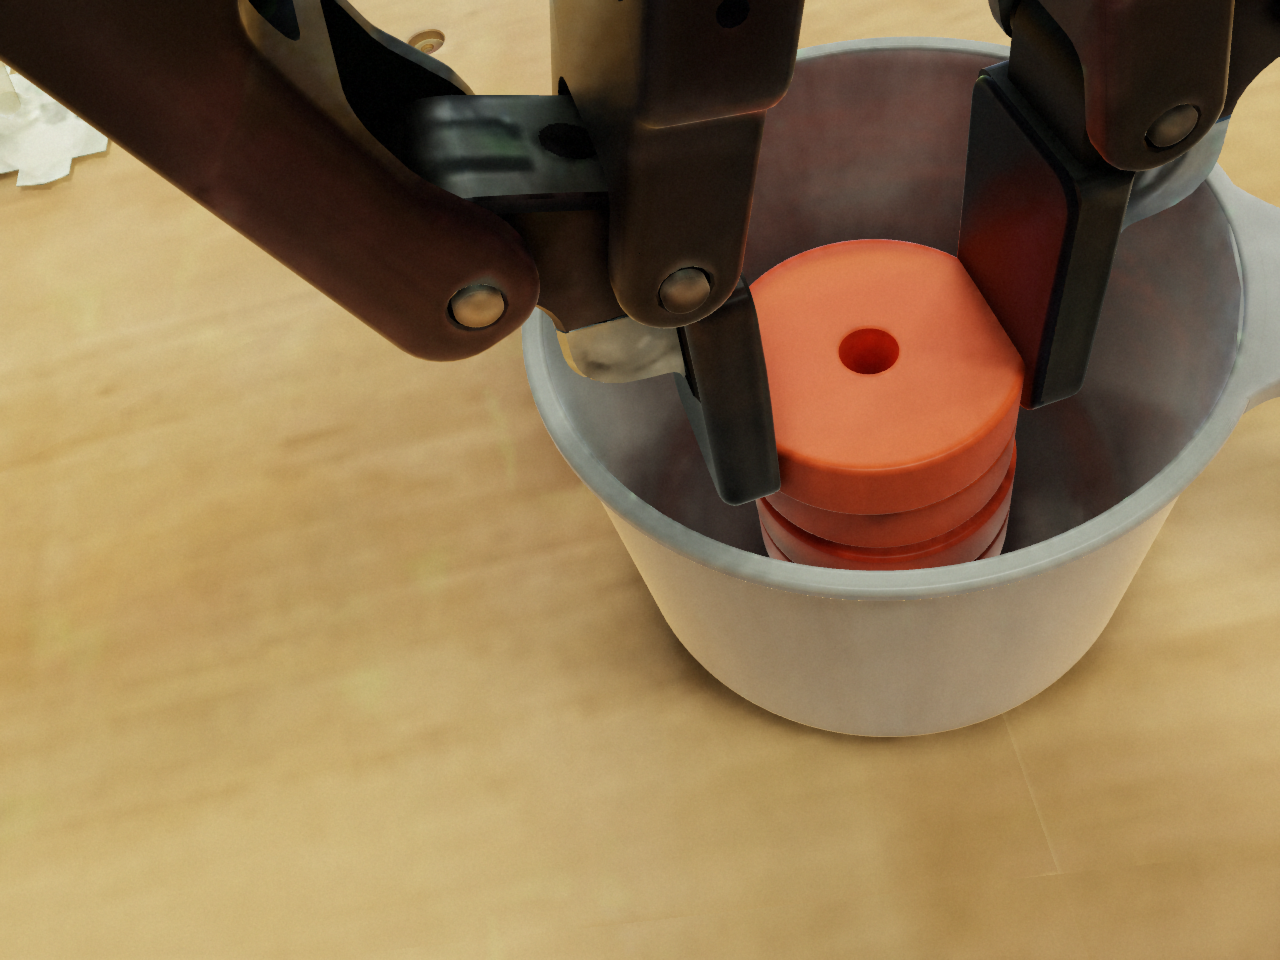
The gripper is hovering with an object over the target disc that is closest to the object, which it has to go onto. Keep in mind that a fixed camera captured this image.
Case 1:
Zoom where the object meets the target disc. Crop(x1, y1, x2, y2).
crop(590, 130, 1180, 720)
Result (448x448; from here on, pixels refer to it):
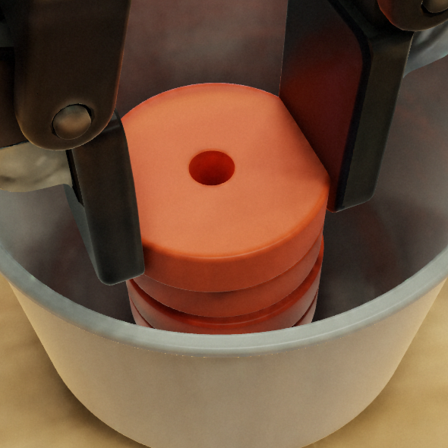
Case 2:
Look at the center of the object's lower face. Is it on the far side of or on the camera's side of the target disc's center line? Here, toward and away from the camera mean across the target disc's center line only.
Camera's side
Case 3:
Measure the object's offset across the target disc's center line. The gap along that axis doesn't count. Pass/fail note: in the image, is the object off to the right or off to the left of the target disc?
Off to the left
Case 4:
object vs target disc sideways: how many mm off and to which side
1 mm, left
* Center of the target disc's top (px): x=216, y=201
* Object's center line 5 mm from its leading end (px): x=210, y=183
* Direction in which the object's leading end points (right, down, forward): [0.15, 0.56, 0.81]
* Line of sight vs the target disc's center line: 36.8 deg
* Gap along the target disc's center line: 8 mm
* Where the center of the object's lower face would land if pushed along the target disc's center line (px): x=211, y=227
